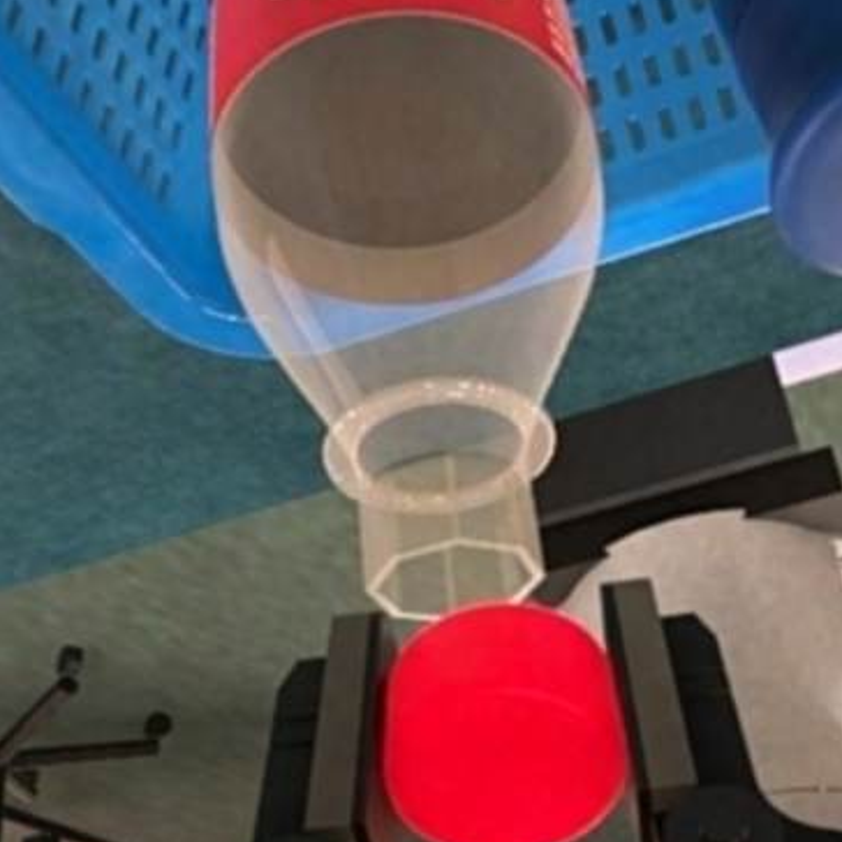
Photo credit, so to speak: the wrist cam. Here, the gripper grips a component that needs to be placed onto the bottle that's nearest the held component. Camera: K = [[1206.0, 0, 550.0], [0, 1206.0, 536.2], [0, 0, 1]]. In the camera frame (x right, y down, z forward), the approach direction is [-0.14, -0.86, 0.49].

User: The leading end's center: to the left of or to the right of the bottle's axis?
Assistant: right
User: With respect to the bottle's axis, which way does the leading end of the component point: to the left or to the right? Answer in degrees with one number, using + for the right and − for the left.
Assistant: 2.6
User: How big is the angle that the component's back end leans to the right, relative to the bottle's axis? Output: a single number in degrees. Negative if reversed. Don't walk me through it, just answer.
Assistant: -2.6
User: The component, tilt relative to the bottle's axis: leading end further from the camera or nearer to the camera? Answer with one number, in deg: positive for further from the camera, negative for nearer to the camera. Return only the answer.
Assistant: 27.1
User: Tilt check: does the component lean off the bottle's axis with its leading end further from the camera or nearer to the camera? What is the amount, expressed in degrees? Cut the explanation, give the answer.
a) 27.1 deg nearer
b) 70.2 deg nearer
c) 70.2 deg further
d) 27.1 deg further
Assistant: d
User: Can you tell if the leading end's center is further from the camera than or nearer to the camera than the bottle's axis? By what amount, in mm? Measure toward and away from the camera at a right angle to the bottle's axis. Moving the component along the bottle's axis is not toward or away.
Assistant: further, 2.6 mm
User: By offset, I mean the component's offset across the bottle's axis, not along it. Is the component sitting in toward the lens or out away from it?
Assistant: out
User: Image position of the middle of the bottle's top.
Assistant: [456, 583]
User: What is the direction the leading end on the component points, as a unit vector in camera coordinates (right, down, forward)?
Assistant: [-0.08, -0.55, 0.83]
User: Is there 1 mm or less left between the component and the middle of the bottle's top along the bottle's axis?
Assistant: no
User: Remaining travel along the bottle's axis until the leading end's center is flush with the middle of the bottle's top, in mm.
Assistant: 14.7 mm
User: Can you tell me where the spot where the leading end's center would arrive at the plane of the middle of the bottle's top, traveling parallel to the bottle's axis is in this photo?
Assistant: [488, 588]
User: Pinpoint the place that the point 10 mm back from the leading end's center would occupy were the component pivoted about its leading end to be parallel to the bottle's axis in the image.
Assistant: [510, 760]
